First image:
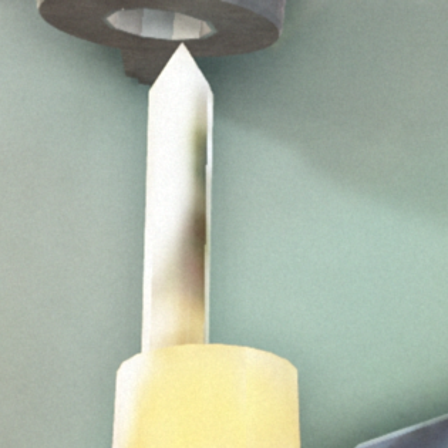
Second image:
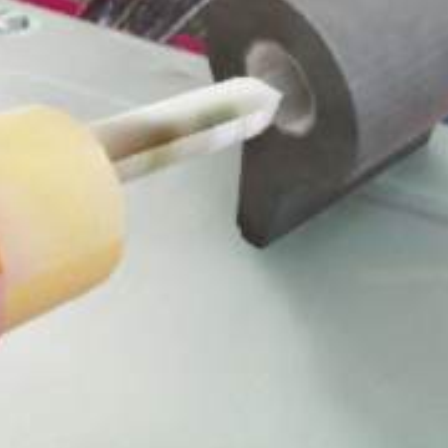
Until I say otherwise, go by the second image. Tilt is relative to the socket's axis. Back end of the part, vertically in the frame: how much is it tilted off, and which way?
6.7°, up

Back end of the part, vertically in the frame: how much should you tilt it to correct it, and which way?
6.7°, down

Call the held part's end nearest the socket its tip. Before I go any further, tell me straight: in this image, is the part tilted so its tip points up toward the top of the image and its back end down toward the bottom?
No

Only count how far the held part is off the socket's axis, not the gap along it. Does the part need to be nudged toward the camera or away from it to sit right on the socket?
Away from it

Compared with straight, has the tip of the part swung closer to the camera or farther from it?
farther

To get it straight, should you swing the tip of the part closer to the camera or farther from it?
closer
